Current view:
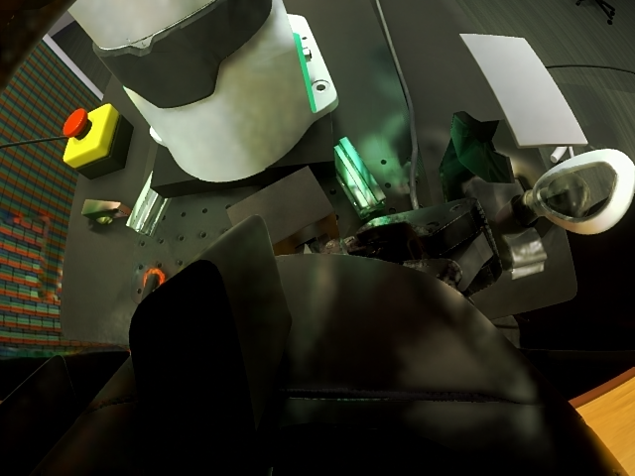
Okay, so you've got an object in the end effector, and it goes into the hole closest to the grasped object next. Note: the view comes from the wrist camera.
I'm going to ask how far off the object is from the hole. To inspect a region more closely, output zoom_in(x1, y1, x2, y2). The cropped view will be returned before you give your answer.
zoom_in(280, 180, 380, 280)
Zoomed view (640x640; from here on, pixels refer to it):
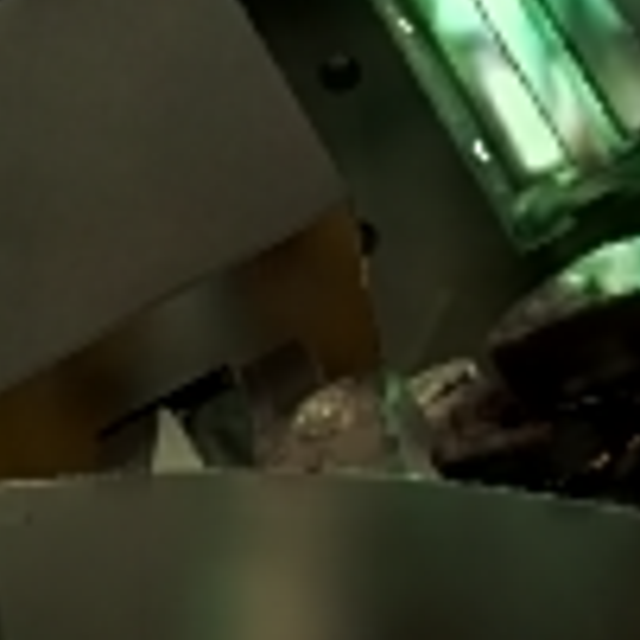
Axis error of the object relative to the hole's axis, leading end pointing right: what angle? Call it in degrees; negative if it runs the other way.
0
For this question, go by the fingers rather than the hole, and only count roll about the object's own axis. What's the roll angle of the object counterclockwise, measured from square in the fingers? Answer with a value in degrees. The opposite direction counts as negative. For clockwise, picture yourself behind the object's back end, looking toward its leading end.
-7
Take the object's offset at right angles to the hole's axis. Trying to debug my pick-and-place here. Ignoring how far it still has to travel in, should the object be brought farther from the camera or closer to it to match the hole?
Farther
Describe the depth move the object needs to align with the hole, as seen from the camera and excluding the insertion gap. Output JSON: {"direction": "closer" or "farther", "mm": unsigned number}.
{"direction": "farther", "mm": 3.1}
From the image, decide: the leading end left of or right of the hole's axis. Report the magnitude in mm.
5.1 mm right
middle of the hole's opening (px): (164, 408)
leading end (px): (218, 396)
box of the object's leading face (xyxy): [166, 364, 269, 427]
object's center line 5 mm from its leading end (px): (242, 441)
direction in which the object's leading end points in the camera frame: [-0.46, -0.85, 0.24]
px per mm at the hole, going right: 10.2
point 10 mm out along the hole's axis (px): (210, 496)
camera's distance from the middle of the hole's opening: 19.3 cm
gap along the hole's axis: 2.5 mm
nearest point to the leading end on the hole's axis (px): (176, 430)
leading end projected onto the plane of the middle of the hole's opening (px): (206, 374)
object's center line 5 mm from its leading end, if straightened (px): (242, 440)
